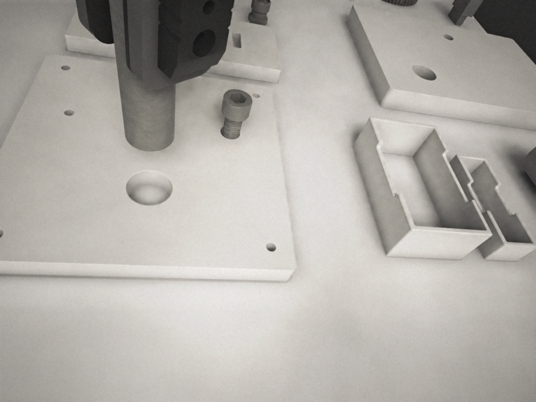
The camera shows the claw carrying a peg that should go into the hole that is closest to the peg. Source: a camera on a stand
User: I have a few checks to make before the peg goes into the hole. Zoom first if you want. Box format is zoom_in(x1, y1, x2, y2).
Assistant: zoom_in(90, 70, 270, 250)
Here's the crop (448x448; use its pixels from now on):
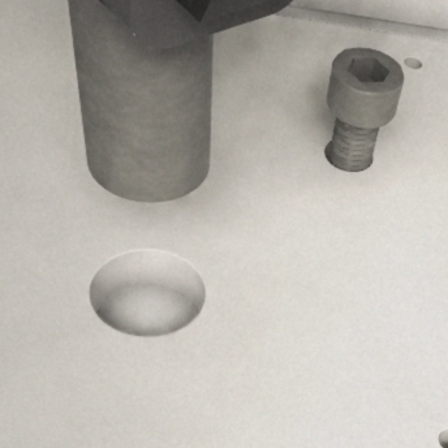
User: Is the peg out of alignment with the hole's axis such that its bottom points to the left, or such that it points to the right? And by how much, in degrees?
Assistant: Right, 1°
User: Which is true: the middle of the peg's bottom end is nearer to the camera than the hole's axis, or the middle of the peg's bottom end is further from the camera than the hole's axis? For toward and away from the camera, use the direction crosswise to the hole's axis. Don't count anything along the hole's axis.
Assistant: Further
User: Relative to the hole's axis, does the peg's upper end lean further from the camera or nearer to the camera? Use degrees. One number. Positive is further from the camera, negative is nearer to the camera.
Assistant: -1
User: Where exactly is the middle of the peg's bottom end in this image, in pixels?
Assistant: [149, 162]
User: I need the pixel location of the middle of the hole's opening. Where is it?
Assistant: [148, 291]
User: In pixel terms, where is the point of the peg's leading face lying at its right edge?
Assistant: [209, 163]
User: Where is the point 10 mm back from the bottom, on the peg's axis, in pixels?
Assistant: [147, 104]
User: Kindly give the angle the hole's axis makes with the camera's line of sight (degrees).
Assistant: 39°
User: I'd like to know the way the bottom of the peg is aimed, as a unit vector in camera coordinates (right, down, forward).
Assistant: [-0.22, 0.58, 0.78]
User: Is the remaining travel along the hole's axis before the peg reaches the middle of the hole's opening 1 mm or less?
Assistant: No
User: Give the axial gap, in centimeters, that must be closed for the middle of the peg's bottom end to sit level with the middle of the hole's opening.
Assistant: 2.56 cm
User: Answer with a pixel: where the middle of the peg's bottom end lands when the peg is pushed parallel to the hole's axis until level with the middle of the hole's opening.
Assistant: [152, 283]
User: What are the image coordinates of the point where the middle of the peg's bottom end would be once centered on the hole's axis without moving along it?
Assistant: [145, 170]
